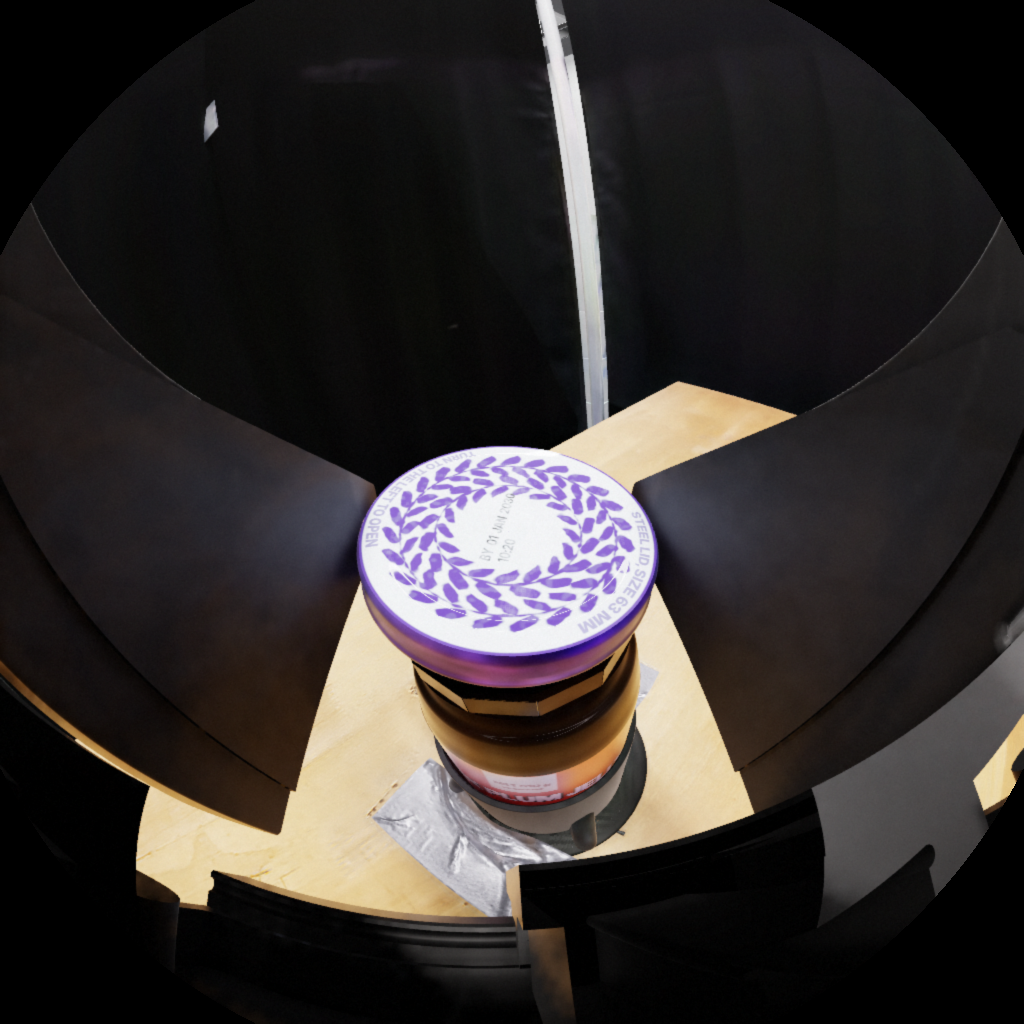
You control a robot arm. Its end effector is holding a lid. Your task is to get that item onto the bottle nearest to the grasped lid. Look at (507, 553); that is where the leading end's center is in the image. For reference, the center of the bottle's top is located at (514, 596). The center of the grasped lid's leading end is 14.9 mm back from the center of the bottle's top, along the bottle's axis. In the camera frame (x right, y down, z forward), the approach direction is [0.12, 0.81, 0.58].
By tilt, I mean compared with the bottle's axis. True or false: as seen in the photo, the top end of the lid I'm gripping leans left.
False

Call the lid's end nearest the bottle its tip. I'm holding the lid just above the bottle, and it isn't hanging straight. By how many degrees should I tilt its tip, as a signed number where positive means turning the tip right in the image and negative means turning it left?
8°

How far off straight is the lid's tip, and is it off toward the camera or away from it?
5°, away from the camera

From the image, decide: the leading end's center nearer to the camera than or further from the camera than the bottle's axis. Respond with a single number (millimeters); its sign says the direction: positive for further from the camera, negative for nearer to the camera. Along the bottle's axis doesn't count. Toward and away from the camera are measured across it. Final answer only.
0
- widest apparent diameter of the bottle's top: 234 px
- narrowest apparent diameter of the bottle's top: 176 px
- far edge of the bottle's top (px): (502, 526)
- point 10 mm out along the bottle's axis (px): (509, 568)
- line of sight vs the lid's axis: 44°
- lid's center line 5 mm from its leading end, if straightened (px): (504, 536)
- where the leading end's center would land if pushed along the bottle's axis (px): (514, 596)
